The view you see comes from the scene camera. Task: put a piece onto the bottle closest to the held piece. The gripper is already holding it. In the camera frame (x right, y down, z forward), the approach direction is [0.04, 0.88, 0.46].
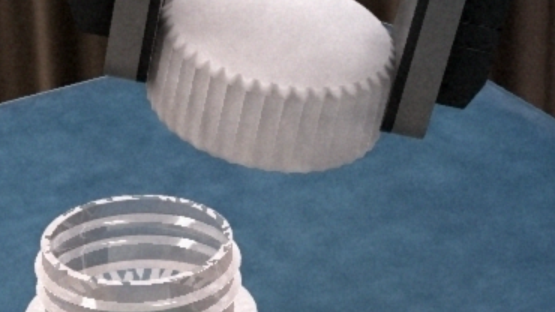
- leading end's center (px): (263,105)
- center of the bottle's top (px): (136,238)
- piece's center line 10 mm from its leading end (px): (276,50)
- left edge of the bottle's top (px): (40,241)
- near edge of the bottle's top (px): (135,285)
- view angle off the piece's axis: 59 degrees
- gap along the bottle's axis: 22 mm
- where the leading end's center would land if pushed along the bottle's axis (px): (265,234)
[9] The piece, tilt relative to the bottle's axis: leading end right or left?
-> left
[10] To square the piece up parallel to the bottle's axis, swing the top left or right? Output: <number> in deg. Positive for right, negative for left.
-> -12
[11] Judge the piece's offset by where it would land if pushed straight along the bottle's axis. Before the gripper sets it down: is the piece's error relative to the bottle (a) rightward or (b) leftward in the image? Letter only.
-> a
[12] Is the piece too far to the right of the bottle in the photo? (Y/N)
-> Y
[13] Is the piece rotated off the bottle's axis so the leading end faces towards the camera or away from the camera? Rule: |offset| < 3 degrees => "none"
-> away
